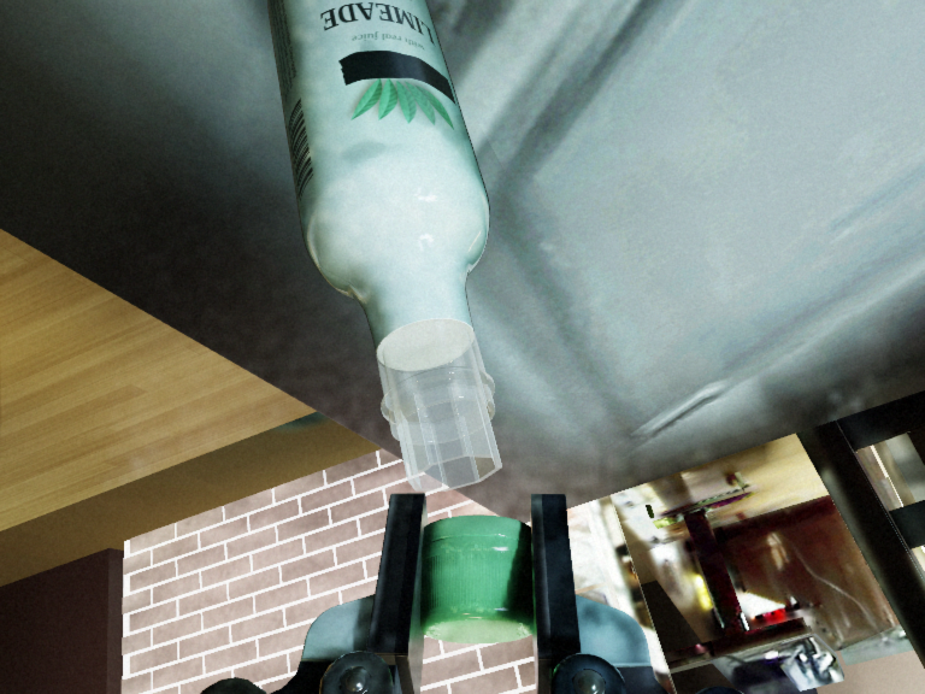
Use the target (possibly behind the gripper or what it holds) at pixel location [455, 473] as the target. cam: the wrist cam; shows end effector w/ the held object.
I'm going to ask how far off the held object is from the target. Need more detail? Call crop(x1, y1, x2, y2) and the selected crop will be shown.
crop(320, 370, 600, 650)
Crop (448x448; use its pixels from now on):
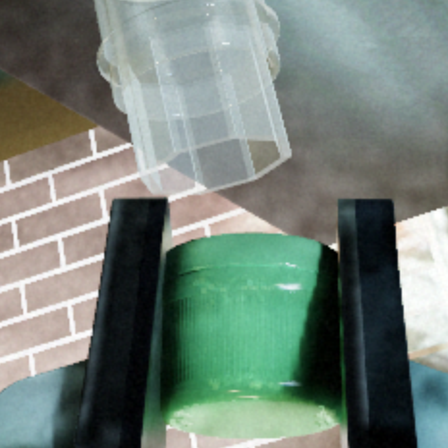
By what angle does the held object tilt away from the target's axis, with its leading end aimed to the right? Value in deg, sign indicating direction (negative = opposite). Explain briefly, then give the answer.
Leading end at [251, 264]
10 mm back along its center line: [252, 340]
If it were straight, that would be at [269, 340]
The difference has a component of 16.9 px to the left
At about 7.76 px/mm, that's 16.9 / 7.76 = 2.2 mm
Its rear end leans asin(2.2 / 10) = 13° that way, so its leading end points to the right
Answer: 13
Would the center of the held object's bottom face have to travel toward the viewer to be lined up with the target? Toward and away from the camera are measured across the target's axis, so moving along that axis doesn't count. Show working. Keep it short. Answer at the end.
Leading end at [251, 264], target at [216, 166]
Gap along the axis ≈ 11.3 mm
Pushed straight on, it lands at [232, 185]
Its miss has a component of 22.0 px away from the viewer
Scale that way ≈ 2.39 px/mm
Offset = 22.0 / 2.39 = 9.2 mm
Answer: yes
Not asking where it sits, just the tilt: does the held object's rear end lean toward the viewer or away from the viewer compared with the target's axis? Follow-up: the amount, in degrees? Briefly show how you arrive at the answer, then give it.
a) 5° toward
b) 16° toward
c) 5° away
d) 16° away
If it were straight, the held object would be seen about 76° from end-on
It's seen about 71° from end-on
Its rear end leans 76 - 71 = 5° toward the viewer, so its leading end points away from the viewer
Answer: a
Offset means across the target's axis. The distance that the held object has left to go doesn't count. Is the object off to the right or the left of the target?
It's off to the right.
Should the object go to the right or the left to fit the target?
It should go to the left.
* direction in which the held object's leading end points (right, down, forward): [0.00, -0.83, 0.55]
